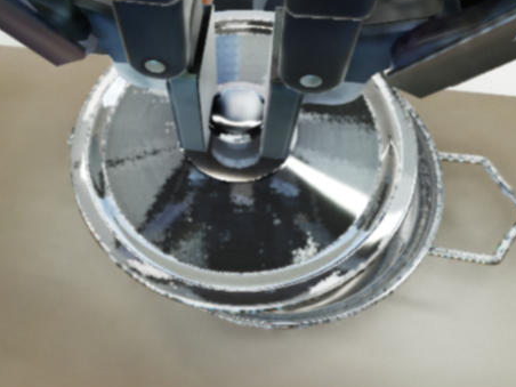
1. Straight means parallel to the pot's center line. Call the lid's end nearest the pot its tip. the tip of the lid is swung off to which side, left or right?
left

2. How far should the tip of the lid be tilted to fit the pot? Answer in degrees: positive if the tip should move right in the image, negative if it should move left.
+2°

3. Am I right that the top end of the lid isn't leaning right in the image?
No

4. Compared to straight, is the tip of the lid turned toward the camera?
No

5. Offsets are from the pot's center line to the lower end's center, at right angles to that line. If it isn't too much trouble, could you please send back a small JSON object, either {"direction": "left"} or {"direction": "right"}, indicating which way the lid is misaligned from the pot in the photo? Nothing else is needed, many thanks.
{"direction": "left"}

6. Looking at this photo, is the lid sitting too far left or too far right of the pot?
It's sitting too far left.

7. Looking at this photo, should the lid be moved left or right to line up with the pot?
It should be moved right.
